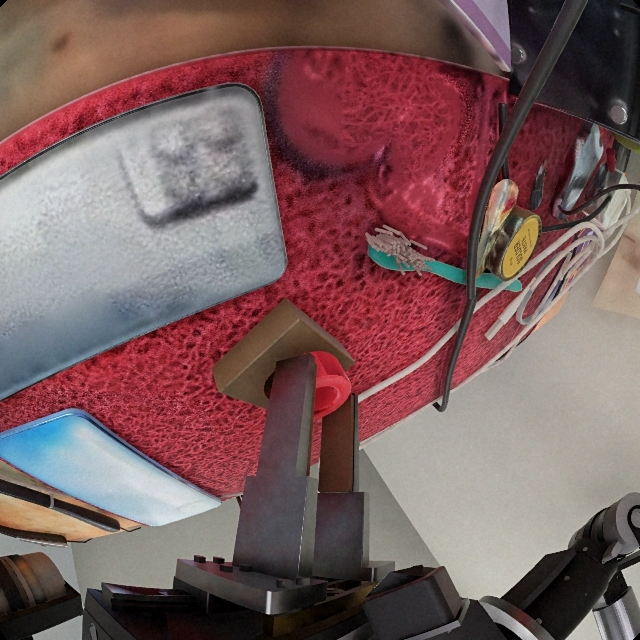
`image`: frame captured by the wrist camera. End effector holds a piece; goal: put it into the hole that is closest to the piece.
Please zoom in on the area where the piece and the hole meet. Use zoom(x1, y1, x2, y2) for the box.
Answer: zoom(230, 290, 400, 460)
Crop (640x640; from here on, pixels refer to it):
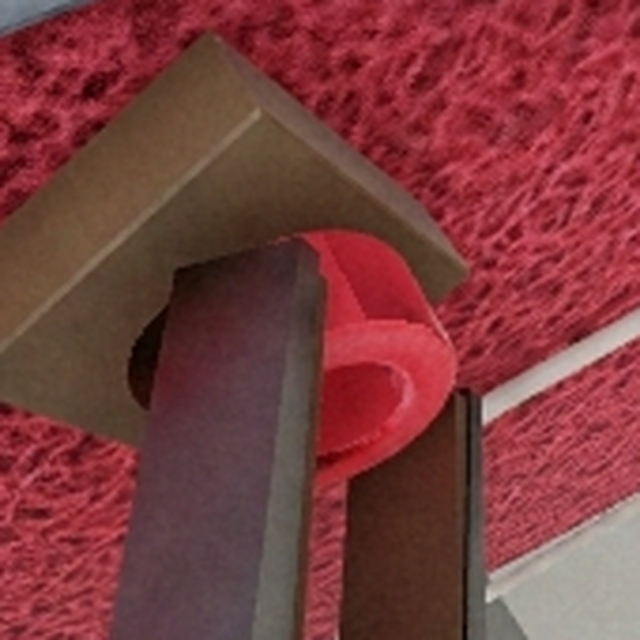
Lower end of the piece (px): (291, 319)
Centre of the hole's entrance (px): (247, 342)
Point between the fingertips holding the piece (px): (341, 347)
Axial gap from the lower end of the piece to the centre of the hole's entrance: 1 mm
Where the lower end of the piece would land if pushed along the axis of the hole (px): (286, 310)
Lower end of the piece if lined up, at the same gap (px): (252, 350)
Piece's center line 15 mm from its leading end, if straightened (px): (345, 412)
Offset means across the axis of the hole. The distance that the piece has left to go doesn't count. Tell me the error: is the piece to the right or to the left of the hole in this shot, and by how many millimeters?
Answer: To the right, 6 millimeters
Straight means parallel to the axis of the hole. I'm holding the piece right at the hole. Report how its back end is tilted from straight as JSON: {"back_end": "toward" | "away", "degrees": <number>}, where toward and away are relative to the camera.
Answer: {"back_end": "toward", "degrees": 3}
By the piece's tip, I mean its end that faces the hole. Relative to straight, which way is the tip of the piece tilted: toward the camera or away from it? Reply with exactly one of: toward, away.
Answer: away
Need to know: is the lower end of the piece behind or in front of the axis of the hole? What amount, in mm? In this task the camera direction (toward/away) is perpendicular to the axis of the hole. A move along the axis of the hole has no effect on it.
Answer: In front, 2 mm
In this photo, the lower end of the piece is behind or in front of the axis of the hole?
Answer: In front
